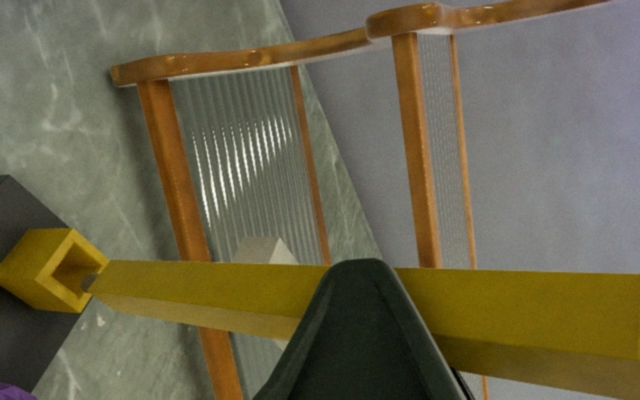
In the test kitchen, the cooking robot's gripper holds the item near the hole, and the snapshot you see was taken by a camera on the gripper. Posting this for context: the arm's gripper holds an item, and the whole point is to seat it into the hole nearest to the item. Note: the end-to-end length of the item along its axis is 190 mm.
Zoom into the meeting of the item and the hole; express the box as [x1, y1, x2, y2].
[0, 190, 200, 390]
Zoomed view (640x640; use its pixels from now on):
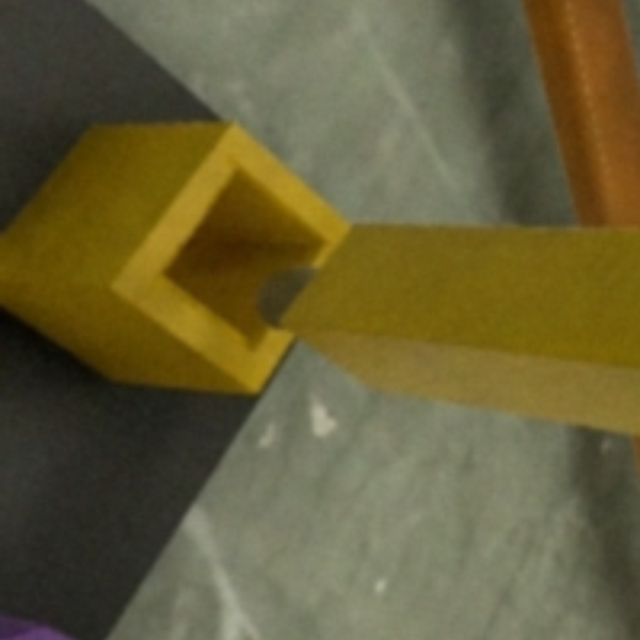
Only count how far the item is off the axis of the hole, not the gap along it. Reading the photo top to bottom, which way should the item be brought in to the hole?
Toward the top
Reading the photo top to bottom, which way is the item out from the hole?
Toward the bottom
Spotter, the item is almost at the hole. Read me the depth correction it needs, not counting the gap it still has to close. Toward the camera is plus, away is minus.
-3.5 mm
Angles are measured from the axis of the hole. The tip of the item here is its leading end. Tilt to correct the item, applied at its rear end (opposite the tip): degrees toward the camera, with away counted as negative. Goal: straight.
-14.0°
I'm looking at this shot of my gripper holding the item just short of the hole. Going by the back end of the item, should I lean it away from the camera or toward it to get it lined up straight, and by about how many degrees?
Away from the camera, 14.0°
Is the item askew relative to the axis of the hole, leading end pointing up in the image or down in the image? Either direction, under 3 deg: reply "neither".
neither
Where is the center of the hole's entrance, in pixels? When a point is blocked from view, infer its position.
(246, 258)
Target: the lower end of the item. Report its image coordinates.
(279, 296)
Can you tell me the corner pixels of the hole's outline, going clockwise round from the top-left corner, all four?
(238, 168), (323, 241), (253, 348), (160, 277)
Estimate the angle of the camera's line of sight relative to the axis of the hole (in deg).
36.6 deg
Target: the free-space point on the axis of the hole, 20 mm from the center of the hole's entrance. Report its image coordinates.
(351, 262)
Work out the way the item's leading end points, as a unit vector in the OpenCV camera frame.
[-0.76, 0.07, 0.65]
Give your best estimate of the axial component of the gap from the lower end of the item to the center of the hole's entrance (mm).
11.9 mm
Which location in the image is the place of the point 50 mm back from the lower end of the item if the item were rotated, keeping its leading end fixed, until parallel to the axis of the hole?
(582, 312)
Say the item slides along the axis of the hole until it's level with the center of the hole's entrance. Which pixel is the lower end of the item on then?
(216, 293)
